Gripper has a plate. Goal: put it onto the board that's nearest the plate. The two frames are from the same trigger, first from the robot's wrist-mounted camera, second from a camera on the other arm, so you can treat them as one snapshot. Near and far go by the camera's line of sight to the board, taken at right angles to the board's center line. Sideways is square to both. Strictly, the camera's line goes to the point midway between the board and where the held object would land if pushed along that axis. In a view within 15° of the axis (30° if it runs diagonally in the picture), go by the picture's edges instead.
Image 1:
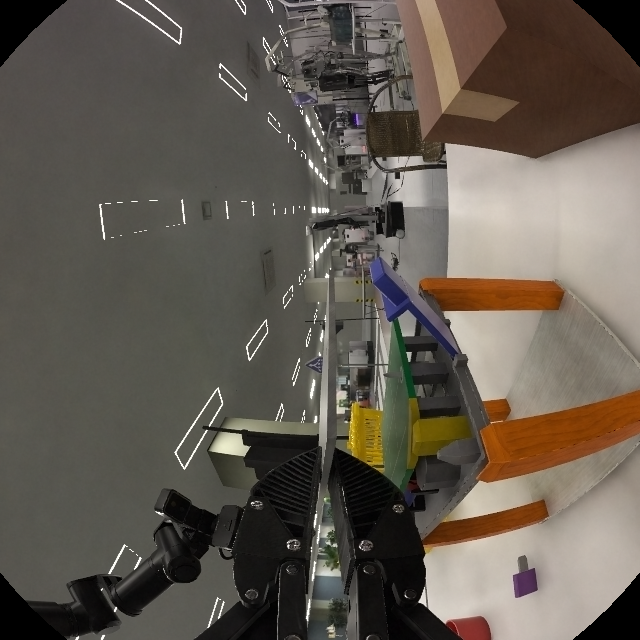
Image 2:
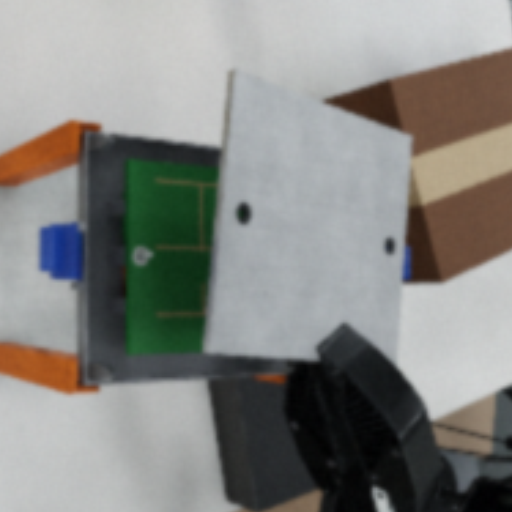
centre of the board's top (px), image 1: (391, 431)
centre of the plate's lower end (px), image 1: (327, 404)
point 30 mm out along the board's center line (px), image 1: (349, 431)
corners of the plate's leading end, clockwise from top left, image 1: (334, 269), (336, 438), (320, 514), (324, 392)
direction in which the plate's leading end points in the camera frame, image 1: [1.00, 0.05, 0.00]
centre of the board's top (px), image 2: (228, 258)
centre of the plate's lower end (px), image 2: (316, 231)
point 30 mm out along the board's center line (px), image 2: (268, 256)
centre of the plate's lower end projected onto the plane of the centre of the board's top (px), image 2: (251, 237)
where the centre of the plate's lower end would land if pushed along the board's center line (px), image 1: (392, 403)
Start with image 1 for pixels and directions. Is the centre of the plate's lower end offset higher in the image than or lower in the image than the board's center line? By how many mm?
20 mm higher
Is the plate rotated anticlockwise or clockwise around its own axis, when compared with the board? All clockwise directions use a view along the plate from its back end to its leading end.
clockwise
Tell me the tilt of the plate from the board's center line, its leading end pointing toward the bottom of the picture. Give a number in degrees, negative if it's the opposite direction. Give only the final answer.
+1
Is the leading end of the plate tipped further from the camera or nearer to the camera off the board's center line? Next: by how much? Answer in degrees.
8 degrees further
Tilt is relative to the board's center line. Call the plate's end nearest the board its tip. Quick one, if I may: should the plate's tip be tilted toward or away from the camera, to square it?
Toward
